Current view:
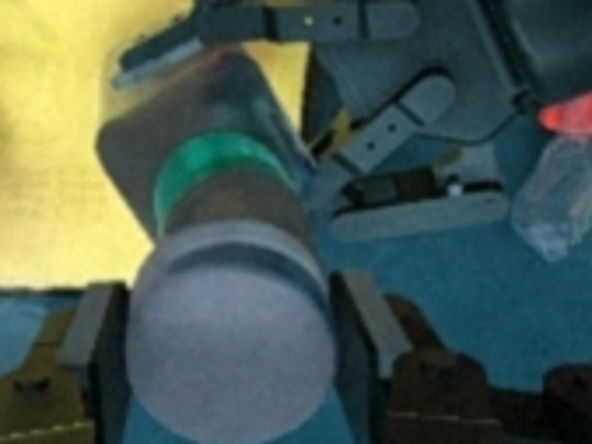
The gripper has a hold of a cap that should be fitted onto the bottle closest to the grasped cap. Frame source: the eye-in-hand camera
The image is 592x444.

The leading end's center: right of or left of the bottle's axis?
Left
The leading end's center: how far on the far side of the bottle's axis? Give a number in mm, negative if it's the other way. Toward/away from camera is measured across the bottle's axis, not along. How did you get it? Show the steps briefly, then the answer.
Leading end at (228, 304), bottle at (254, 287)
Gap along the axis ≈ 14.3 mm
Pushed straight on, it lands at (219, 271)
Its miss has a component of 25.4 px closer to the camera
Scale that way ≈ 4.05 px/mm
Offset = 25.4 / 4.05 = 6.3 mm
So: -6.3
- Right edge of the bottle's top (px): (323, 266)
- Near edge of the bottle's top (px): (236, 224)
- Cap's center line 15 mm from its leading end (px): (230, 345)
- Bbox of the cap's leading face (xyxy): [131, 215, 326, 386]
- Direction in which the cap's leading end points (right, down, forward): [0.02, -0.33, 0.94]
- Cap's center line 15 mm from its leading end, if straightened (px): (239, 344)
